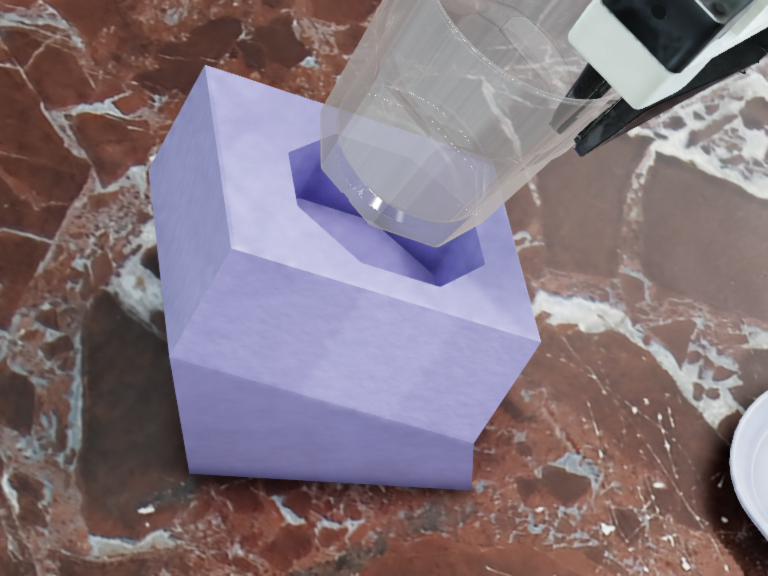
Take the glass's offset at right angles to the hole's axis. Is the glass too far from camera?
Yes

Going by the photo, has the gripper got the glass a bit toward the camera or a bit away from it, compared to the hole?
A bit away from the camera, 13 mm.

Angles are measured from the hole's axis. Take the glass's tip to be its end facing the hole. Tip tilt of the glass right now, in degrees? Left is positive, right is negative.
+6°

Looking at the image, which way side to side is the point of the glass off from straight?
Left

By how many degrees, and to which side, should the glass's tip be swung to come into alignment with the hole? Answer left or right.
6 degrees, right

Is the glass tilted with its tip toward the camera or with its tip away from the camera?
It's tilted 11° with its tip away from the camera.

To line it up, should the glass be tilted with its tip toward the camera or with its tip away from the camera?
Tilt it 11° with its tip toward the camera.
